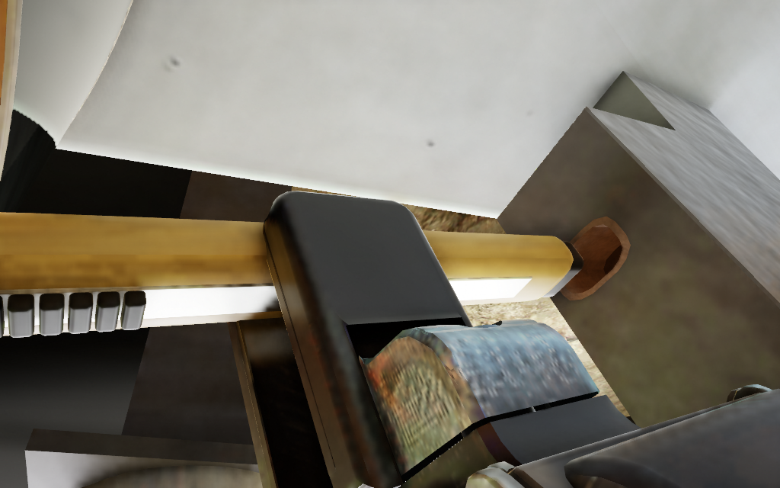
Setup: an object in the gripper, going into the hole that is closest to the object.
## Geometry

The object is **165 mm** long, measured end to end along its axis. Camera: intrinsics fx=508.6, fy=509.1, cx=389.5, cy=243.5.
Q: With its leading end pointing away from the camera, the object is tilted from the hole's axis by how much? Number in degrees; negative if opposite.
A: -1
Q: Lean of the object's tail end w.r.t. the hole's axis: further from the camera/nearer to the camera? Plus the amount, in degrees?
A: Further, 1 degree
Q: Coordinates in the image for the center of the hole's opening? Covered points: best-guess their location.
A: (588, 260)
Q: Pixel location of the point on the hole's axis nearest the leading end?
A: (581, 260)
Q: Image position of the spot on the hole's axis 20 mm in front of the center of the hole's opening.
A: (521, 261)
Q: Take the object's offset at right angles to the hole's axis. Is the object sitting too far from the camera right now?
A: Yes
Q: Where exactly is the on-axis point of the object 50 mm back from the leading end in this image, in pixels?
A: (353, 271)
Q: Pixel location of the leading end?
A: (562, 269)
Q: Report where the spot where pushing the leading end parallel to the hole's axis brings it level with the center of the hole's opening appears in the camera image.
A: (568, 269)
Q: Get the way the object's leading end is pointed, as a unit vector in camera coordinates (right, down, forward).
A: [0.83, 0.02, 0.55]
